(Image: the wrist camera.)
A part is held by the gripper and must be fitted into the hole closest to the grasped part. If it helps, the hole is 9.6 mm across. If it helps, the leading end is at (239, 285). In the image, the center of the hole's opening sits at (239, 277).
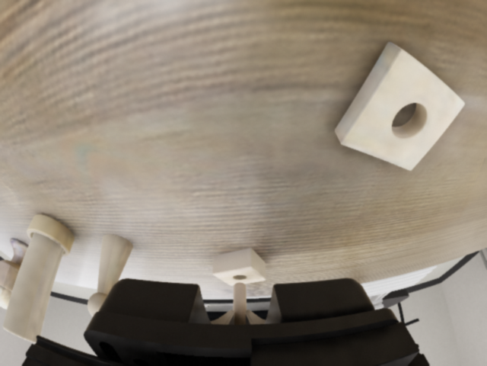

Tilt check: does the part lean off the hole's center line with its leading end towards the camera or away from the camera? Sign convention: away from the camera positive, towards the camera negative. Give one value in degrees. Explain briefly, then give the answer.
If it were straight, the part would be seen about 71° from end-on
It's seen about 52° from end-on
Its tail end leans 71 - 52 = 19° towards the camera, so its leading end points away from the camera
Answer: 19
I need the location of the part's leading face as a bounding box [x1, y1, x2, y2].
[233, 282, 246, 289]
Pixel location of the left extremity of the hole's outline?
(233, 277)
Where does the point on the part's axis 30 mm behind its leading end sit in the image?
(239, 321)
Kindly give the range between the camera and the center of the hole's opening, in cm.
17.9 cm
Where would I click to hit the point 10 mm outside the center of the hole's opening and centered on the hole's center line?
(240, 290)
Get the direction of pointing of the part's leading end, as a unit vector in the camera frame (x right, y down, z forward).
[0.00, -0.46, 0.89]
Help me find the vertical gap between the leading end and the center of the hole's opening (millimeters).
6.1 mm
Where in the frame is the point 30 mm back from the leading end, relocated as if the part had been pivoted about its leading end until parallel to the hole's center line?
(240, 326)
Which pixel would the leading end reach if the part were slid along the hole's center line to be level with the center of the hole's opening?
(239, 278)
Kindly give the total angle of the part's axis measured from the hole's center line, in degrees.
20 degrees
